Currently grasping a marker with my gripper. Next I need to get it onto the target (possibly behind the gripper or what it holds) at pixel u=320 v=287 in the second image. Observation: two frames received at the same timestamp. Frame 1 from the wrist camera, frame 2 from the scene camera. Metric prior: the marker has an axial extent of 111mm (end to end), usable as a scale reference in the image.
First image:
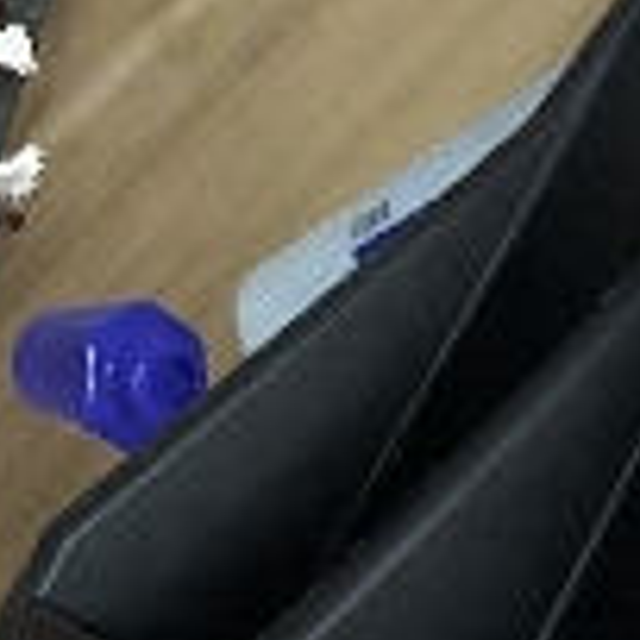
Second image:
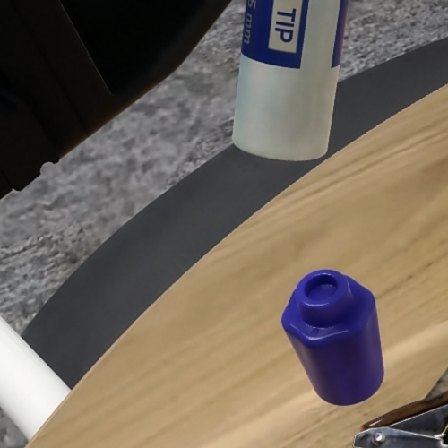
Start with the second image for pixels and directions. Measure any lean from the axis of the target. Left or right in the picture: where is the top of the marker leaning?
Right

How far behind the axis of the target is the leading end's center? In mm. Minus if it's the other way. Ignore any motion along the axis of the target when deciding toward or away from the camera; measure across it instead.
7.7

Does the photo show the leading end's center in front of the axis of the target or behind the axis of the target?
Behind

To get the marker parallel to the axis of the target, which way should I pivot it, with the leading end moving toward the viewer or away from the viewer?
Away

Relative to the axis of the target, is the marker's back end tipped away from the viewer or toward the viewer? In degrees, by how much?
19 degrees away
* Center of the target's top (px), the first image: [172, 384]
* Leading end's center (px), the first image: [300, 343]
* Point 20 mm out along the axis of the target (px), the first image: [269, 399]
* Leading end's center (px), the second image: [279, 145]
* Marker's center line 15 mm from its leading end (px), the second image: [289, 64]
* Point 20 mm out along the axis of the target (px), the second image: [298, 214]
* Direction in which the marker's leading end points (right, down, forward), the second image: [-0.11, 0.88, 0.46]
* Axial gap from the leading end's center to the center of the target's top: 30.5 mm
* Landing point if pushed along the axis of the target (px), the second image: [314, 261]
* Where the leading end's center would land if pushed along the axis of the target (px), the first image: [146, 328]

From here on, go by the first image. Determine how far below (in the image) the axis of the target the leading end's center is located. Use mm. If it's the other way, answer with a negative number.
-6.2

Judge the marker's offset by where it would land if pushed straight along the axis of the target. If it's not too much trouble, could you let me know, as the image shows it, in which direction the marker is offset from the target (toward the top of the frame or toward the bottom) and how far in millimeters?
Toward the top of the frame, 6.2 mm
